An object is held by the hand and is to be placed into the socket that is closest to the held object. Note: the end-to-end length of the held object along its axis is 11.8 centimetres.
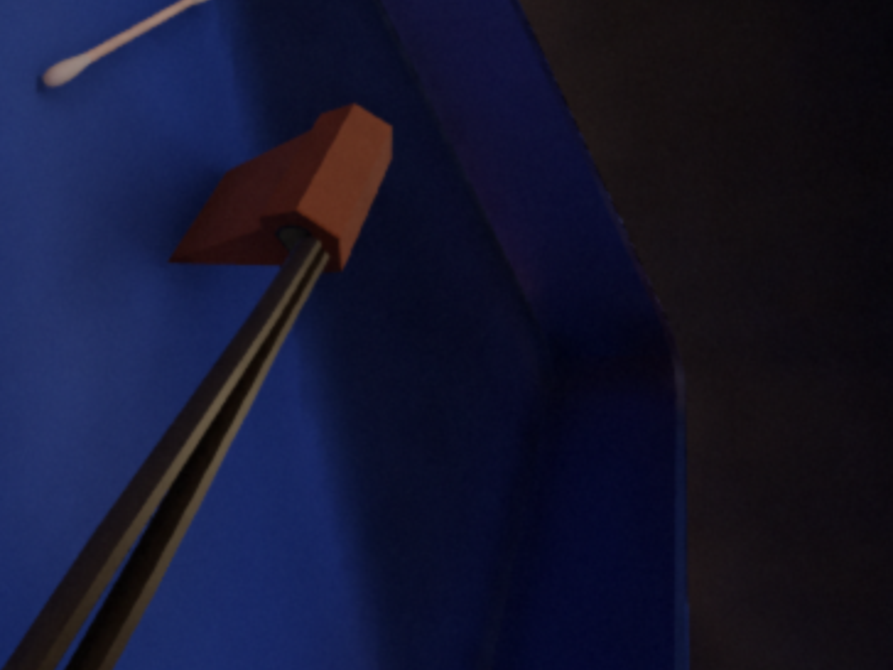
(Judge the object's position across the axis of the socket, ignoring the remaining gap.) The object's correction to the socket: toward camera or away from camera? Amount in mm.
Away from camera, 6 mm.
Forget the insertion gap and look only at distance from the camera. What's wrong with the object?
Too close to the camera.
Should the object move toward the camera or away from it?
away
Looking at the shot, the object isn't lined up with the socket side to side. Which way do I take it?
Left
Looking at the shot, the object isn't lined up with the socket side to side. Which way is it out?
Right
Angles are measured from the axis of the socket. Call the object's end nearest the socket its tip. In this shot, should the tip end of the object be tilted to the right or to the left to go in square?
It should be tilted to the left.
